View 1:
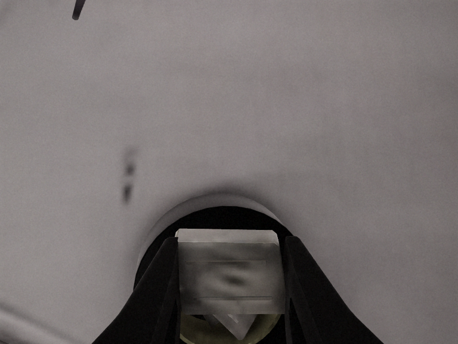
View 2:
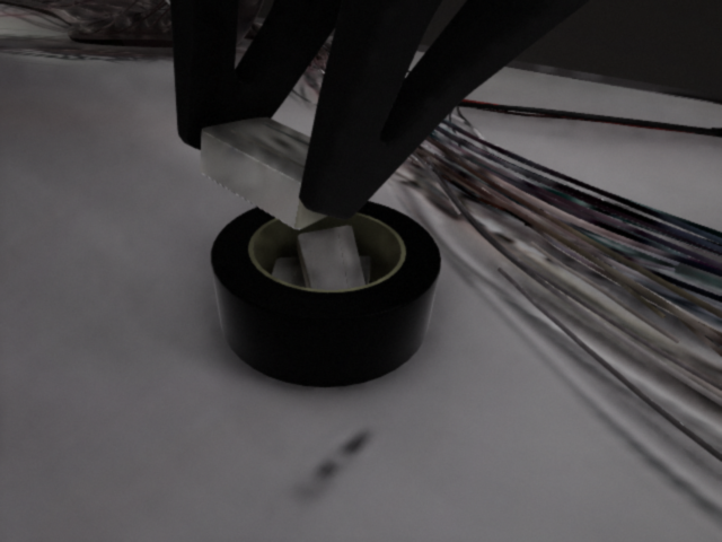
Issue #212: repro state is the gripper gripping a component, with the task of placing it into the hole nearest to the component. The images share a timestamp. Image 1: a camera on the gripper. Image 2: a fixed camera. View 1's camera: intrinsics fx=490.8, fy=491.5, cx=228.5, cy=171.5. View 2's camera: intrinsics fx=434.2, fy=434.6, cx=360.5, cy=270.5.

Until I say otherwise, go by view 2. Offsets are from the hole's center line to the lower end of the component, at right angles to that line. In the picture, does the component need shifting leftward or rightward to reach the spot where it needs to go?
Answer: It needs shifting rightward.
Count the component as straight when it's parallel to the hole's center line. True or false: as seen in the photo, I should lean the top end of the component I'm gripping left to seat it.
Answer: True
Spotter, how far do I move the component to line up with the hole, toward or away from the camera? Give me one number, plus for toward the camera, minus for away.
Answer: -14.1 mm
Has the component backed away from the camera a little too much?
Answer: No
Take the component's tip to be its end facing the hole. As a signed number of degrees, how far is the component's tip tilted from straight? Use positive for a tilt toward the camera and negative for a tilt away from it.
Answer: +2°
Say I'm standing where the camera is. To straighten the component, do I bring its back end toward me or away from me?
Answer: Toward
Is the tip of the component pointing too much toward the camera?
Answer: Yes
